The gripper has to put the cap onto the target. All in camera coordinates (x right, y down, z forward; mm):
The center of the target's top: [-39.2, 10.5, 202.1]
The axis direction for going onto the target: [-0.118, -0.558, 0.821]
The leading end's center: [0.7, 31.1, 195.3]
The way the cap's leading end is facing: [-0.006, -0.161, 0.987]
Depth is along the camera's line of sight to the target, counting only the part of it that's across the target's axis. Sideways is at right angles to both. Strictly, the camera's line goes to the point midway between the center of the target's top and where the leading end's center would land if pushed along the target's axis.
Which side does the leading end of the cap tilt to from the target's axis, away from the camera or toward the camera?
Away
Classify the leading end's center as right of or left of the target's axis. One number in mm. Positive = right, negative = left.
37.7
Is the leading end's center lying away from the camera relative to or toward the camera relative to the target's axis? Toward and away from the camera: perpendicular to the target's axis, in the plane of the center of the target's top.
Away
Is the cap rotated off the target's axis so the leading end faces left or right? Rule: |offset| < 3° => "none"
Right
